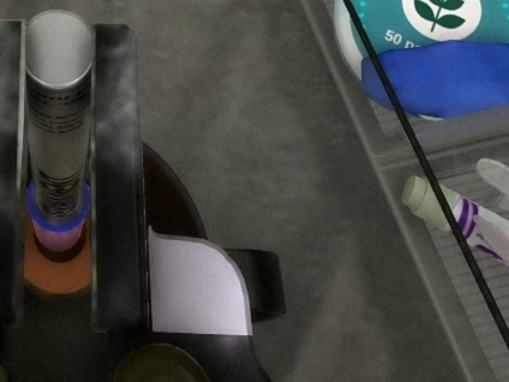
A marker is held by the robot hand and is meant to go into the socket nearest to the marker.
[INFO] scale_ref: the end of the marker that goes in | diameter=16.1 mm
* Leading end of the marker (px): (58,224)
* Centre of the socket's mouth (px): (59,232)
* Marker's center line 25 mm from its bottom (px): (58,211)
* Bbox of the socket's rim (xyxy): [33, 202, 86, 262]
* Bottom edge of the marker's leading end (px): (58,251)
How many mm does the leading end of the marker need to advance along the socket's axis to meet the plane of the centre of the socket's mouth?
Can't tell exactly from nearly end-on: roughly 0 to 20 mm. A look from the side would settle it.
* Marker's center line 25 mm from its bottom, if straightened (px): (58,211)
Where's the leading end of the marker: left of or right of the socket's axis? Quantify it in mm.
0.5 mm left
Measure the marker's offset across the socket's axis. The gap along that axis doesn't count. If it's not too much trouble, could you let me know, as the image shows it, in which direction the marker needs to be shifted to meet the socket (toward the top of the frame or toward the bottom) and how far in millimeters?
Toward the bottom of the frame, 2.0 mm
